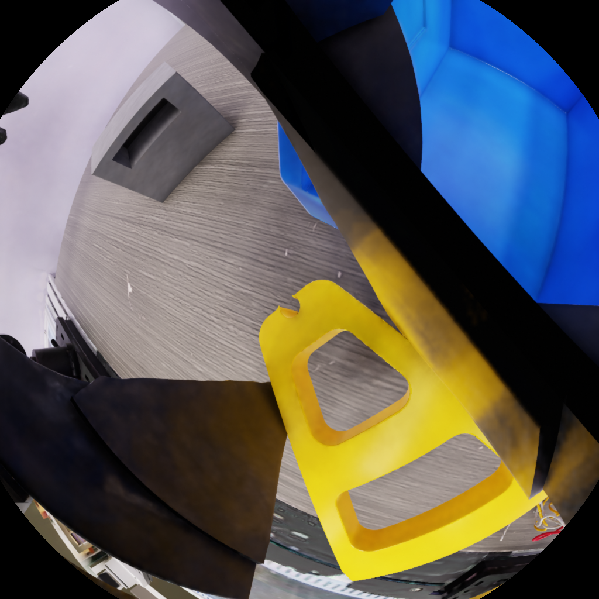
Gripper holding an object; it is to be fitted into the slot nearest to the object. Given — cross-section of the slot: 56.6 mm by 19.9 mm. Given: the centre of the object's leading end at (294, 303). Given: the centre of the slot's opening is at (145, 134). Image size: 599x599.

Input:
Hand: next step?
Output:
Swing the object's rear end 10.0° farther from the camera, pivoting on its leading end. Shift the object 24 mm left and 4 mm closer to the camera. Then push it straight in.
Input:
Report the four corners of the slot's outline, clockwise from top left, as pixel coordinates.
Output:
(163, 97), (181, 112), (131, 169), (111, 159)
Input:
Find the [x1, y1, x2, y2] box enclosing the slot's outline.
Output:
[111, 97, 181, 169]
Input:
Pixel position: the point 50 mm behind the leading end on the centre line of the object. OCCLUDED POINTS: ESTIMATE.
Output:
(368, 416)
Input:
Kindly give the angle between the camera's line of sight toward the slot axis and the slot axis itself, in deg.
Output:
26.5°
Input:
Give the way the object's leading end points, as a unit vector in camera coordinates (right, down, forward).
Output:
[-0.51, -0.78, 0.37]
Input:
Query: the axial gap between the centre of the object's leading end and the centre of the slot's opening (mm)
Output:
156 mm
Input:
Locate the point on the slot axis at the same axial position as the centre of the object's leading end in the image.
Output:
(237, 335)
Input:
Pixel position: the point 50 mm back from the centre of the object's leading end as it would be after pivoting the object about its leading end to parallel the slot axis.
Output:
(365, 410)
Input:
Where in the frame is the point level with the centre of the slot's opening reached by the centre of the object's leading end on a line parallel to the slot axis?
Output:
(177, 121)
